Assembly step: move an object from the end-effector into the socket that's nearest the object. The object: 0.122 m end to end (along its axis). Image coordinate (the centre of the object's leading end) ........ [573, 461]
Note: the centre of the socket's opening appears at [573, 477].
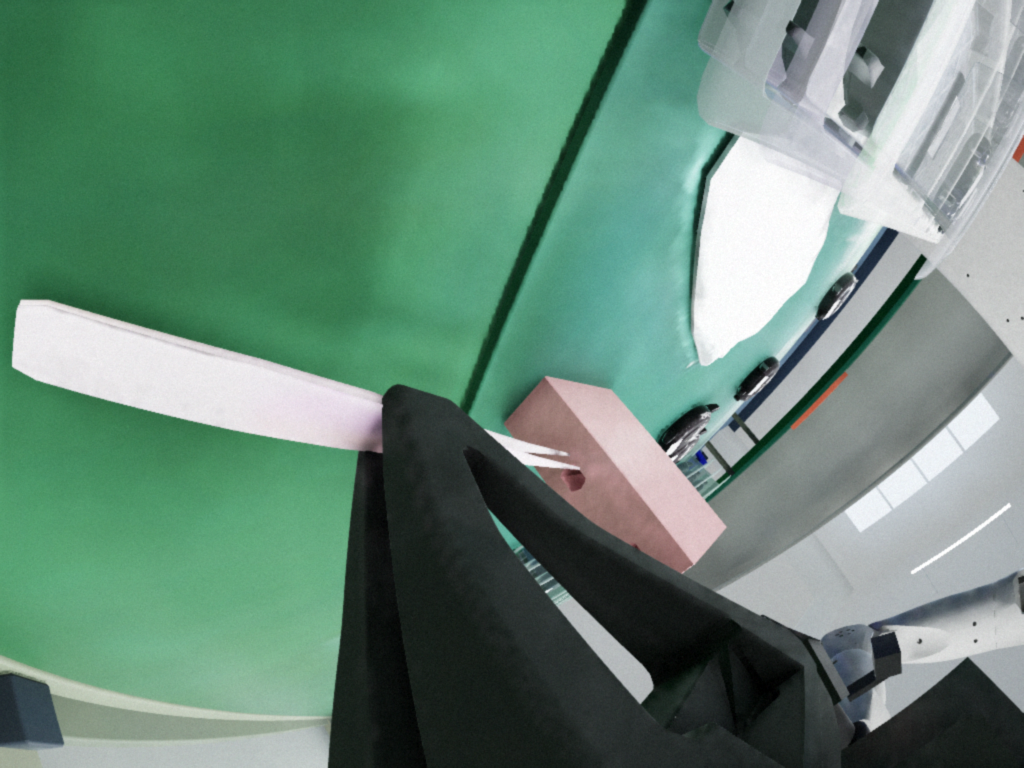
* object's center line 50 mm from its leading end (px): [445, 439]
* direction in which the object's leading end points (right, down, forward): [0.59, 0.22, 0.78]
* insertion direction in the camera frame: [0.59, 0.10, 0.80]
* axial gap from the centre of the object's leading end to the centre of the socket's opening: 1.0 mm
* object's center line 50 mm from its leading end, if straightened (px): [444, 473]
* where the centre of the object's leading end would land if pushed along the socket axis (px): [575, 461]
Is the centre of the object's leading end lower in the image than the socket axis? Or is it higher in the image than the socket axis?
higher
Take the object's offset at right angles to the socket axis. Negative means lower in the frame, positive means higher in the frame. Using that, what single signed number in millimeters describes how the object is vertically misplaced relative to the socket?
+4.4 mm
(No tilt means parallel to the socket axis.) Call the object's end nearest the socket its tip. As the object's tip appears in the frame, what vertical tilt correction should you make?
Tip tilted up
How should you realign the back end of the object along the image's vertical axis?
Tilt it down
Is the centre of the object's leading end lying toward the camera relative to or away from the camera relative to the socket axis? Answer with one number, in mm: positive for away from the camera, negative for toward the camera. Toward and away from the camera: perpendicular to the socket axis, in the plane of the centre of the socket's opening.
-1.5
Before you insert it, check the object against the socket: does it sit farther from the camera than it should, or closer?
Closer
